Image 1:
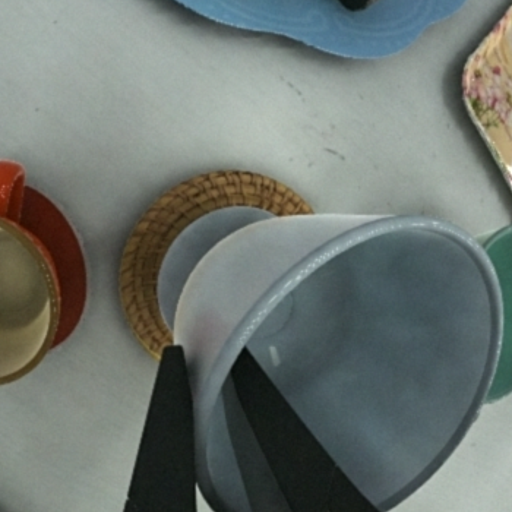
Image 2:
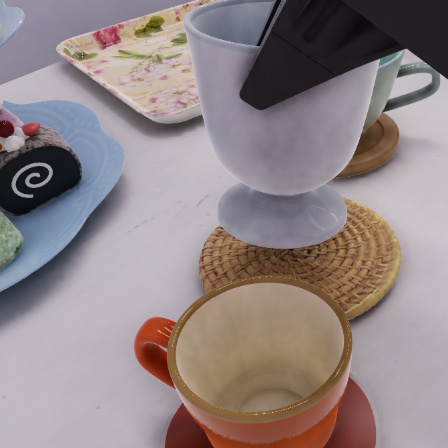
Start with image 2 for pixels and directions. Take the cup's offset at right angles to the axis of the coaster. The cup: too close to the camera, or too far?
Too close
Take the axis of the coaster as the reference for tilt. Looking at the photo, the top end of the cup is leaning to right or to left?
right
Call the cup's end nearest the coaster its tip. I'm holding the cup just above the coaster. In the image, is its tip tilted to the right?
No
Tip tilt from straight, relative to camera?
4.5° toward the camera.
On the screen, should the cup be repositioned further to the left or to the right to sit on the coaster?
It should be repositioned further to the right.
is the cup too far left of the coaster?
yes
